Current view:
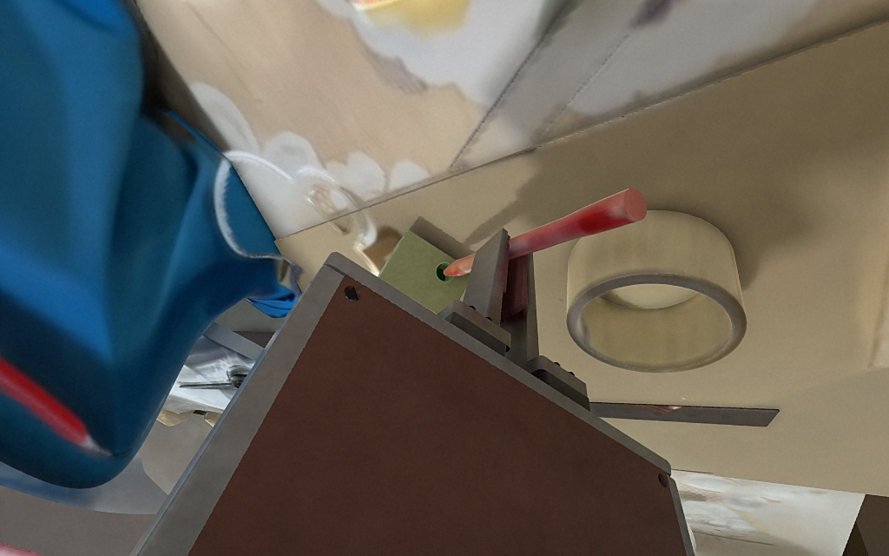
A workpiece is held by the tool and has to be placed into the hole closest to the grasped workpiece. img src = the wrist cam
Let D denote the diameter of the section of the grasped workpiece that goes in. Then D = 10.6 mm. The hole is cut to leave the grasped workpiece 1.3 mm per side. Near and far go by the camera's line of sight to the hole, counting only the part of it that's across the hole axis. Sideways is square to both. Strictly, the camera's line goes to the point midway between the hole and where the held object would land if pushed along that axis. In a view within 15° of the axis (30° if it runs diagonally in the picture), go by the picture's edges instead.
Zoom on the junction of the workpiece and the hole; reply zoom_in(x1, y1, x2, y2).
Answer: zoom_in(410, 220, 510, 320)
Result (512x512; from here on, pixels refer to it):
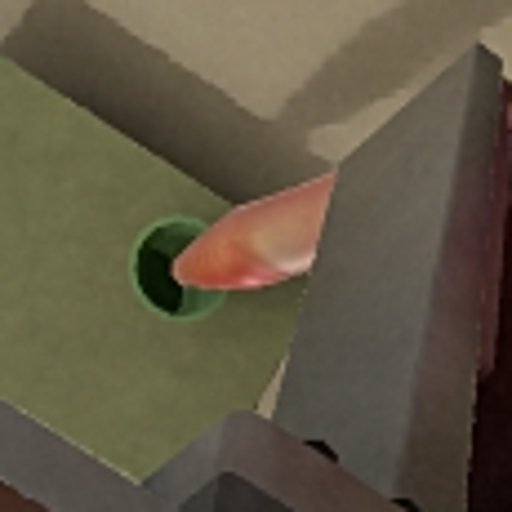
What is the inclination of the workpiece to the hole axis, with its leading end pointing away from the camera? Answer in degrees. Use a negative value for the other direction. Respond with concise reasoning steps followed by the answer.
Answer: Leading end at (186, 270)
30 mm back along its center line: (293, 231)
If it were straight, that would be at (260, 234)
The difference has a component of 32.8 px further from the camera
At about 7.54 px/mm, that's 32.8 / 7.54 = 4.4 mm
Its back end leans asin(4.4 / 30) = 8° that way, so its leading end points nearer to the camera
=> -8
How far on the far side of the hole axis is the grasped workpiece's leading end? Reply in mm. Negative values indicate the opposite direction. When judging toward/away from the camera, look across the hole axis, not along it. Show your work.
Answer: Leading end at (186, 270), hole at (181, 268)
Gap along the axis ≈ 4.3 mm
Pushed straight in, it lands at (176, 274)
Its miss has a component of 6.4 px nearer to the camera
Scale that way ≈ 6.77 px/mm
Offset = 6.4 / 6.77 = 0.9 mm
=> -0.9
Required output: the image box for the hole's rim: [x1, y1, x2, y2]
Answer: [135, 222, 225, 315]
